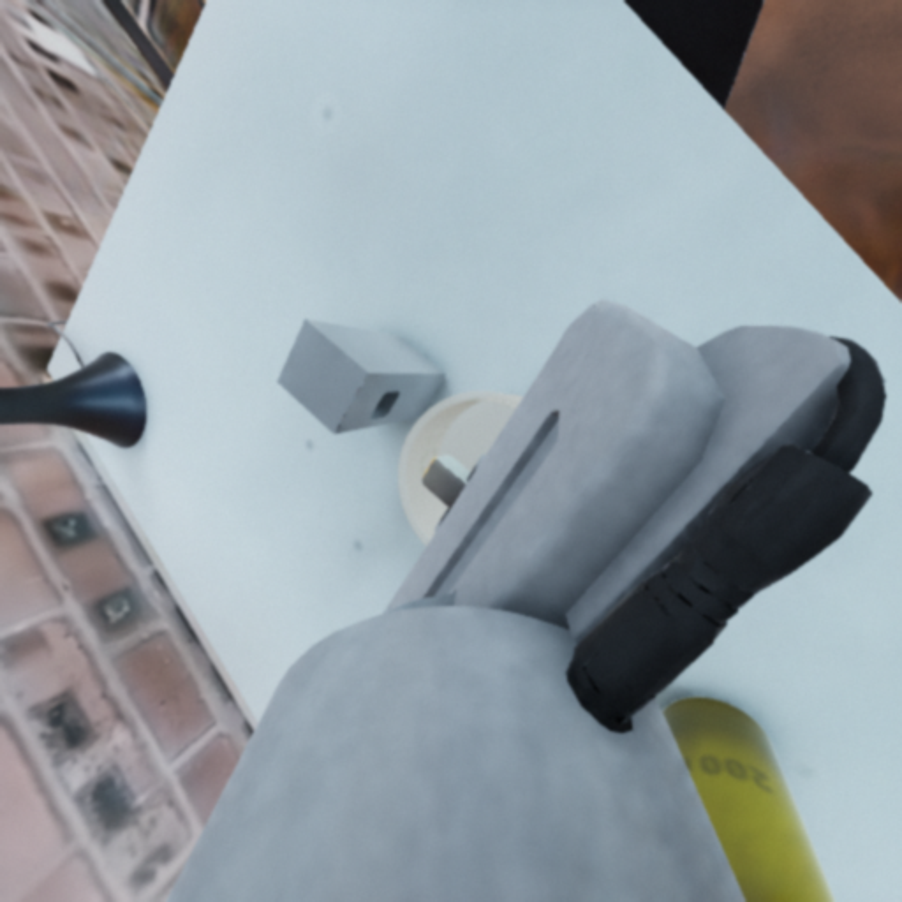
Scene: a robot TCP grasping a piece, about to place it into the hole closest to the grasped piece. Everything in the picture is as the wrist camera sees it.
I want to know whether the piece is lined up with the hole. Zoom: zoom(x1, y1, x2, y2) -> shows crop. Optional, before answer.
zoom(260, 320, 470, 530)
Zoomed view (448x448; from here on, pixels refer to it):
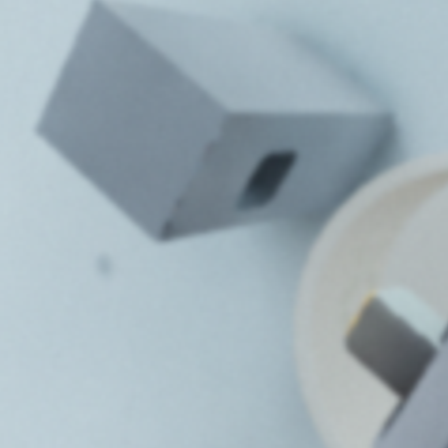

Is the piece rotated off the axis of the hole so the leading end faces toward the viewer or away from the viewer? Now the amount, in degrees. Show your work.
If it were straight, the piece would be seen about 77° from end-on
It's seen about 70° from end-on
Its rear end leans 77 - 70 = 7° toward the viewer, so its leading end points away from the viewer
Answer: away, 7°

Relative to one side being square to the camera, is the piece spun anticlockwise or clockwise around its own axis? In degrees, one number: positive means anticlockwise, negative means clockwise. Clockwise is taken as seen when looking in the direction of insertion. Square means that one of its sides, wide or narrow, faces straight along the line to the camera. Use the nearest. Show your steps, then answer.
Across its leading end, its midline runs from (353, 337) to (384, 285)
Square to the camera, that would run from (346, 337) to (389, 287)
So it's rolled about 26° anticlockwise
Answer: 26

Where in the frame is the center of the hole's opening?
(266, 181)

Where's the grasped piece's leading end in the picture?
(368, 312)

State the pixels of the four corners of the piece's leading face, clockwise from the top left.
(367, 289), (399, 282), (368, 333), (336, 342)

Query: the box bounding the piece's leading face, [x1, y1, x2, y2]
[336, 282, 399, 342]

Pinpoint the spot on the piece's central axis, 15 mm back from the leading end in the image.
(413, 350)

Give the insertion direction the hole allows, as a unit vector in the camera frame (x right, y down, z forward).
[-0.74, -0.64, 0.21]

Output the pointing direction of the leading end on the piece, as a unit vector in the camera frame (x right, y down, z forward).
[-0.73, -0.60, 0.34]

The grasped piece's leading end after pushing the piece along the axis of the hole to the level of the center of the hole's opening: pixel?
(233, 193)
